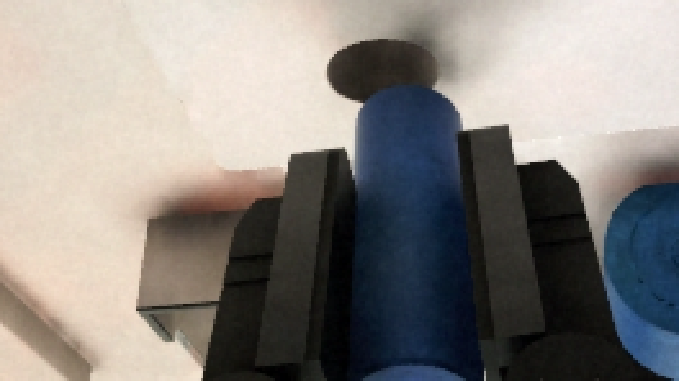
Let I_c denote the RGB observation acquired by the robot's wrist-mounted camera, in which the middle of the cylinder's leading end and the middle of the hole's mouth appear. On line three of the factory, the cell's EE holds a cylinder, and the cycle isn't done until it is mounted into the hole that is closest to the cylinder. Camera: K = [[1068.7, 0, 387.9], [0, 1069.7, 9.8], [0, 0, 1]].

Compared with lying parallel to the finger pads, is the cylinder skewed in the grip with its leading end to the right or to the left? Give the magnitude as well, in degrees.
1° right
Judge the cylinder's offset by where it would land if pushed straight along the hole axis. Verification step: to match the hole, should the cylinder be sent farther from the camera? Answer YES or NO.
NO
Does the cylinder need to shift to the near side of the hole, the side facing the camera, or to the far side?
near
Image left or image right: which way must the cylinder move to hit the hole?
Image left
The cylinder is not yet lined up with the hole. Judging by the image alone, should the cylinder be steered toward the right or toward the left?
Toward the left
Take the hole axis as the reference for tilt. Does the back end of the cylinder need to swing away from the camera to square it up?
Yes
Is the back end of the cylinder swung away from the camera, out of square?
No
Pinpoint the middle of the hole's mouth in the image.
[382, 73]
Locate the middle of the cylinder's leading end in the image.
[409, 125]
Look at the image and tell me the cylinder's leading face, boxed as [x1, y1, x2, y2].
[355, 82, 462, 165]
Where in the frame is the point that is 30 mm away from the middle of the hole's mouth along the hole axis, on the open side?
[386, 261]
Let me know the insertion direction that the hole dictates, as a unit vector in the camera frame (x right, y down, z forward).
[-0.02, -0.78, 0.62]
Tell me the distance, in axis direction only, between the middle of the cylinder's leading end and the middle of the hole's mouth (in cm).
0.60
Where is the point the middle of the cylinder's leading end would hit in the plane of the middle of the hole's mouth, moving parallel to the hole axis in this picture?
[407, 91]
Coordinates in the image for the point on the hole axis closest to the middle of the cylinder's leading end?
[383, 107]
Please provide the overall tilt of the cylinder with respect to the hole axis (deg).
19
